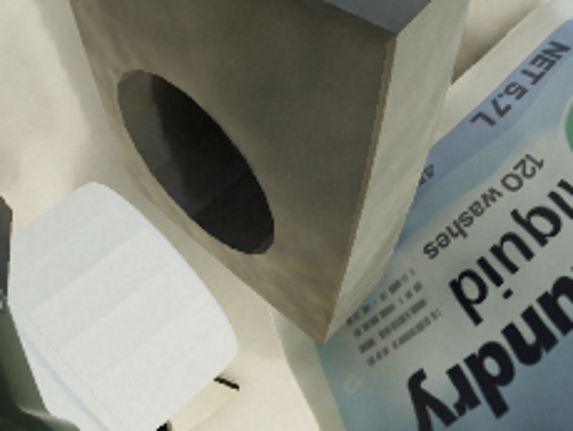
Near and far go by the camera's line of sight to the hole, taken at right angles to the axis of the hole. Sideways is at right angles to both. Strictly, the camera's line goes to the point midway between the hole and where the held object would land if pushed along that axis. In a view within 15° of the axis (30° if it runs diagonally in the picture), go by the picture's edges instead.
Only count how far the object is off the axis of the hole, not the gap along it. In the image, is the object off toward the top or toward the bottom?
Bottom
